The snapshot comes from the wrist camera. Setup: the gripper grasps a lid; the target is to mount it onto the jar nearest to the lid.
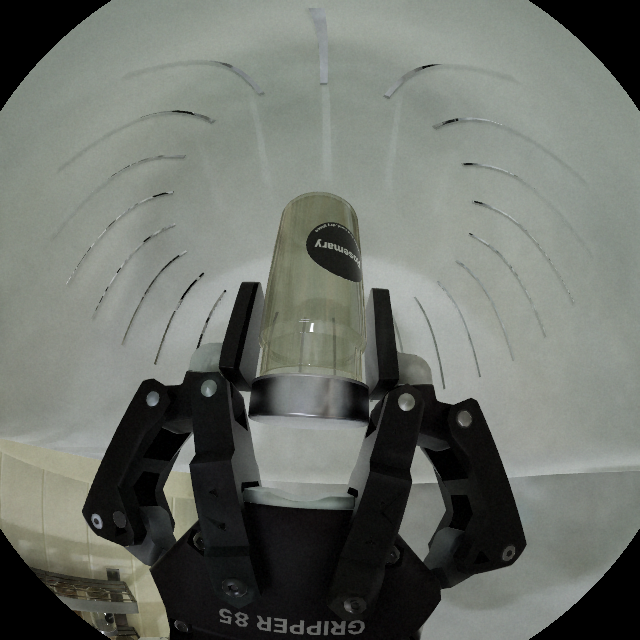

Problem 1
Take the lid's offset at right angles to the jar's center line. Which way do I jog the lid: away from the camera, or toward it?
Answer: toward
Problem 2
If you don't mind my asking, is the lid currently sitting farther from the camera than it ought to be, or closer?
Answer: farther
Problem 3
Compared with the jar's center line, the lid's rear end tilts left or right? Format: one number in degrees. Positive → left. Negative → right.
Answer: 0
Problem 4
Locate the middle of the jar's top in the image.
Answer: (310, 381)
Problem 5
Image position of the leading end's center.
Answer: (310, 389)
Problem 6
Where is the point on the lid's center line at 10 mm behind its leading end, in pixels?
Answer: (308, 415)
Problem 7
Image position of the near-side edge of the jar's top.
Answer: (311, 365)
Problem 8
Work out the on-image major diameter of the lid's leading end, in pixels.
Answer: 119
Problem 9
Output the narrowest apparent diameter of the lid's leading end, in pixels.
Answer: 28
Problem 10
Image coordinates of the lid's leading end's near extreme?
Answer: (311, 372)
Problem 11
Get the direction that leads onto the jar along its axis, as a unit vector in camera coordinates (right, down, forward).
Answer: [0.04, -0.87, 0.48]
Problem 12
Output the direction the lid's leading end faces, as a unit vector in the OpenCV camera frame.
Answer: [0.04, -0.88, 0.48]
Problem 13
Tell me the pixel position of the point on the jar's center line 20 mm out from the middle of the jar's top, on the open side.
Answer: (308, 435)
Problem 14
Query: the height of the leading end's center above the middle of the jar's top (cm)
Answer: 0.23
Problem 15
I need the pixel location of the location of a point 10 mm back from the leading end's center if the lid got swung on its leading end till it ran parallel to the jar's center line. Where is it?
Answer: (309, 415)
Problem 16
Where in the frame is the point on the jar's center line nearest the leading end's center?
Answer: (310, 387)
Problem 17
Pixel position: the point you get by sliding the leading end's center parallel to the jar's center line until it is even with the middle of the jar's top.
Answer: (310, 383)
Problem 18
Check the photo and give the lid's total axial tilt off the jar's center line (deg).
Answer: 1
